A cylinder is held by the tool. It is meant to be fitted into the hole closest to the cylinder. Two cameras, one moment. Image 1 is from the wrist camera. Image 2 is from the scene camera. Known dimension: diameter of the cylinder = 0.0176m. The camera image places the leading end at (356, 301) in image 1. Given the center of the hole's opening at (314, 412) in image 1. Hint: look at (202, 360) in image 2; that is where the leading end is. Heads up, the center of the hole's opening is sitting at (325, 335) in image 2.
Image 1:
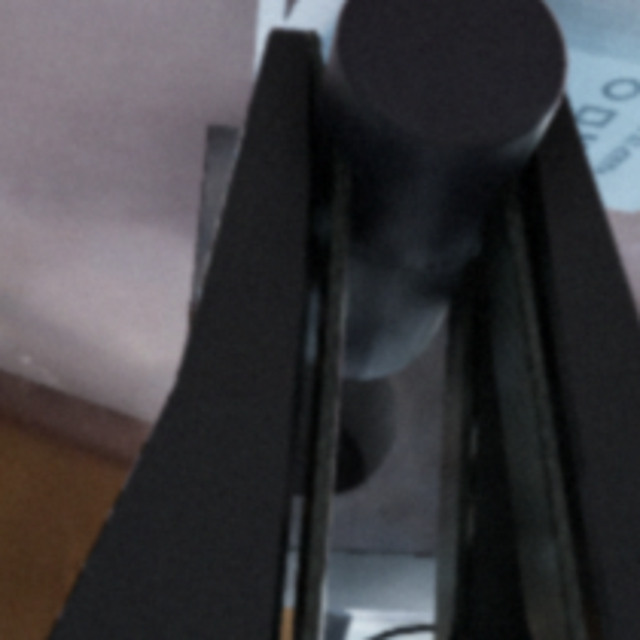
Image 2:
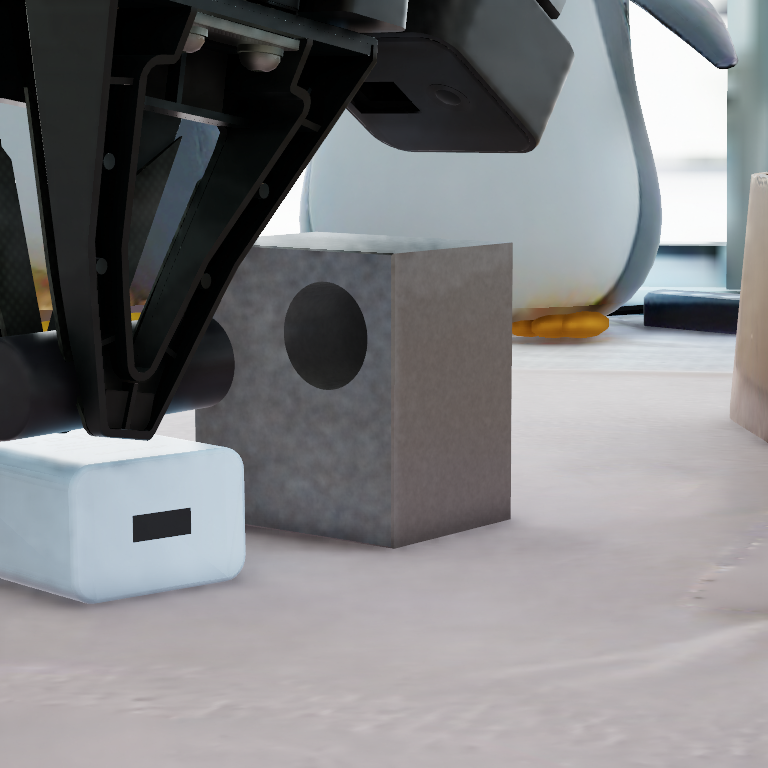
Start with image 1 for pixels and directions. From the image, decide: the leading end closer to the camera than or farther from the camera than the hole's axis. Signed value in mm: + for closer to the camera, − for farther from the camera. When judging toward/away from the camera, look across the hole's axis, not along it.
-1.7

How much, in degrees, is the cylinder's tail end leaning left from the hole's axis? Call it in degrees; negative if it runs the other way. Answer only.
0
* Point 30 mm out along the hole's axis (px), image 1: (343, 330)
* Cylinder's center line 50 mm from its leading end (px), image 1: (452, 48)
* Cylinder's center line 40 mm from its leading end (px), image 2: (42, 383)
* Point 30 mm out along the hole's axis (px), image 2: (222, 349)
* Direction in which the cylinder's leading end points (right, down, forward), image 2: [0.63, -0.11, 0.77]
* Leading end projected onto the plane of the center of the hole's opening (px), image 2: (322, 343)
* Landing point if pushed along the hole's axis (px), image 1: (320, 401)

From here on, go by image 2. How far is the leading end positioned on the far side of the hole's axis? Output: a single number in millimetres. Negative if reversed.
1.0

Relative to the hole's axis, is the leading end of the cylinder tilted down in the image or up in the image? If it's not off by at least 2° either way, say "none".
none
